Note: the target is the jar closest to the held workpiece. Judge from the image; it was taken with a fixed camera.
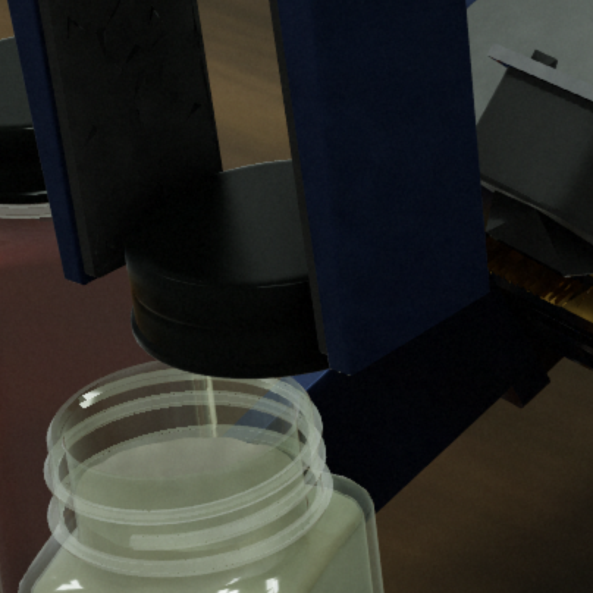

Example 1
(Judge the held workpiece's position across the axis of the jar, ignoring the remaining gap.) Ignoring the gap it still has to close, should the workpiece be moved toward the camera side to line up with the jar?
Yes
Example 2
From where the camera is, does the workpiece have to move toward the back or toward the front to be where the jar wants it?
front
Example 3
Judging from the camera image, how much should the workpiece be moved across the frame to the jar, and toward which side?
16.1 mm toward the left
